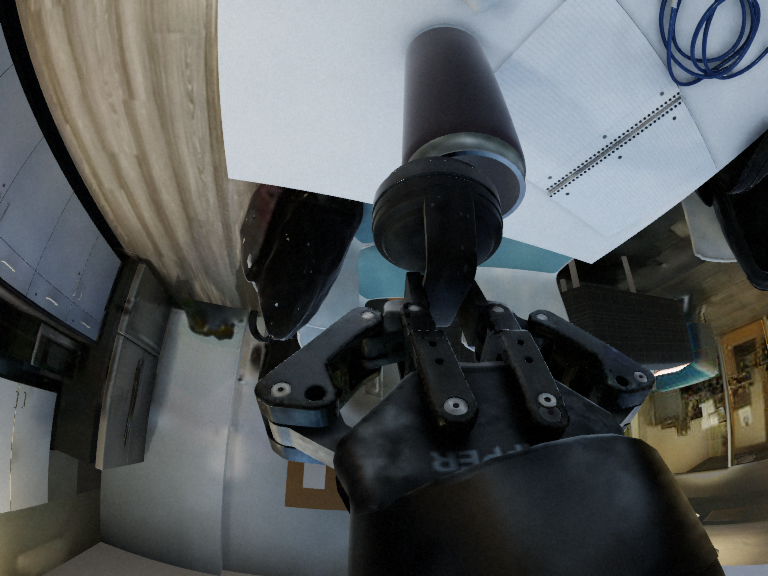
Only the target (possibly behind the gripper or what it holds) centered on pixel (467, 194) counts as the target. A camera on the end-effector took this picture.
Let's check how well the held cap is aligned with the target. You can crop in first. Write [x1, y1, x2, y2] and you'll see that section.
[300, 70, 580, 350]
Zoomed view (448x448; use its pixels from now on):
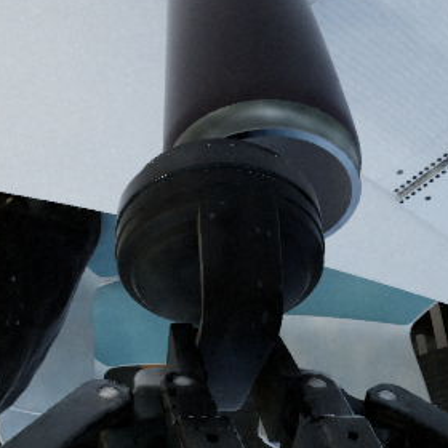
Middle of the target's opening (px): (267, 199)
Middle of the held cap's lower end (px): (217, 207)
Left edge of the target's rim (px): (181, 206)
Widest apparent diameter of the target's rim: 171 px
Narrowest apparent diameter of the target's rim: 113 px
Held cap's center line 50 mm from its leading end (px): (222, 314)
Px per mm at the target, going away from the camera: 1.6
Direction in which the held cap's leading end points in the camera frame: [0.06, -0.87, 0.48]
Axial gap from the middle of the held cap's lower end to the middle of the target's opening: 7 mm
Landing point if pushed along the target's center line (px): (217, 194)
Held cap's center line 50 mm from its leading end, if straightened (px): (221, 319)
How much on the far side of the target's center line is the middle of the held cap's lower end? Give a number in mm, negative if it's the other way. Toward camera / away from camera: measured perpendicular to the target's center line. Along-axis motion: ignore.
-5
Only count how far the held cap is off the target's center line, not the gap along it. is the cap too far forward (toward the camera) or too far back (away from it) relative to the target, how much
too far forward, 5 mm
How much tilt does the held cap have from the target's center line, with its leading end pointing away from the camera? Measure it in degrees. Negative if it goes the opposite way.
4
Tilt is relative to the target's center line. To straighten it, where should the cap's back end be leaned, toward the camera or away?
It should be leaned away from the camera.
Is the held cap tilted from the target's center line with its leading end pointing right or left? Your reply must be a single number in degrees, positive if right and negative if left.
-1
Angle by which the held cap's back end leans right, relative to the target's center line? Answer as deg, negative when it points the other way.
1
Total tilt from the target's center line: 4°
